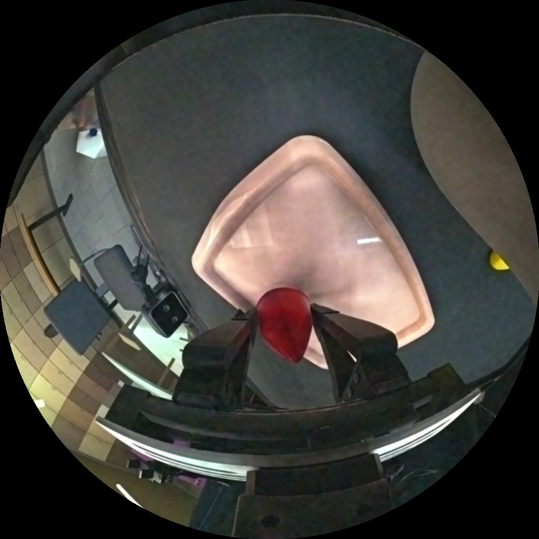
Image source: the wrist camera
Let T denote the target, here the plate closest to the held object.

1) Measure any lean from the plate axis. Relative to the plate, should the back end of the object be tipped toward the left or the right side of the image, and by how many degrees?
Toward the left side, 14 degrees
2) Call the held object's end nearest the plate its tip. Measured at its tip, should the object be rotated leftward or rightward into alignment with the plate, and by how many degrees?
Rightward, 14°
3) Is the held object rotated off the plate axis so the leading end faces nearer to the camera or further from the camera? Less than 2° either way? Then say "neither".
neither
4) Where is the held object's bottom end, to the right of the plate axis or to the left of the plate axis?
left
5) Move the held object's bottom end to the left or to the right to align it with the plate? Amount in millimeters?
right, 34.8 mm
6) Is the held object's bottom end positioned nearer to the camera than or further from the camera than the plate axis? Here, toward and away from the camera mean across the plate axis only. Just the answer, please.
nearer
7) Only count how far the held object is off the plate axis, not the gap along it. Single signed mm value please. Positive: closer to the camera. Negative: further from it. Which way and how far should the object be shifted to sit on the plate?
-4.4
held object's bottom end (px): (284,306)
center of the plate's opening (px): (327,304)
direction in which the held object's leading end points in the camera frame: [-0.02, -0.55, 0.83]
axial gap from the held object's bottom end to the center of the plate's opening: 11.8 mm
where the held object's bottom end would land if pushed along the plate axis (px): (286,296)
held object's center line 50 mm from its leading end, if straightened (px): (269,363)
